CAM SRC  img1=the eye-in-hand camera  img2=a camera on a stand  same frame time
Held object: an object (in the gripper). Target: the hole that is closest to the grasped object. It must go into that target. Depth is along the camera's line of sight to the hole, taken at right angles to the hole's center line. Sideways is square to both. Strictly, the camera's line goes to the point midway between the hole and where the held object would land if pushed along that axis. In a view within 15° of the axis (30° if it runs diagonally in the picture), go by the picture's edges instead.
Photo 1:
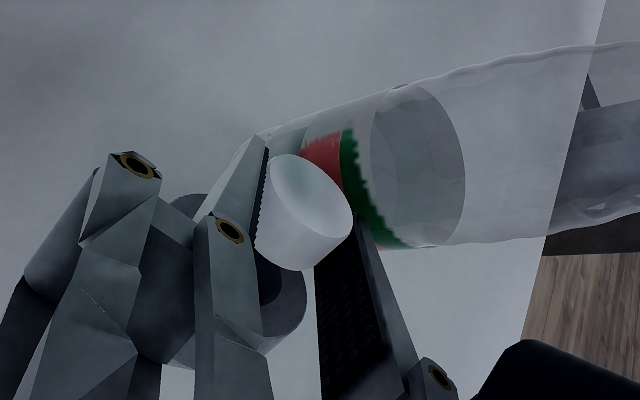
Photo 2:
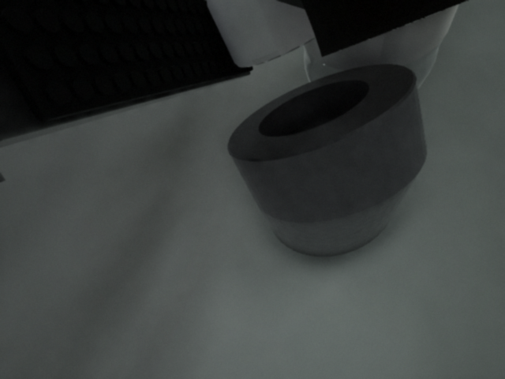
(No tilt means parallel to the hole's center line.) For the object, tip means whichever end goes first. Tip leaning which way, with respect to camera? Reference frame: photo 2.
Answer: Away from the camera.
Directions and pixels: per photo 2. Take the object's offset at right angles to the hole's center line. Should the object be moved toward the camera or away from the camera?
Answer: away from the camera
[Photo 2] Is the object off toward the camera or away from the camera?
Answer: toward the camera
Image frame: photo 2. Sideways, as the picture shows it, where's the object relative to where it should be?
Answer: Too far right
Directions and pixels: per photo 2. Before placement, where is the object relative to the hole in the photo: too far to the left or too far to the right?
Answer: It's too far to the right.
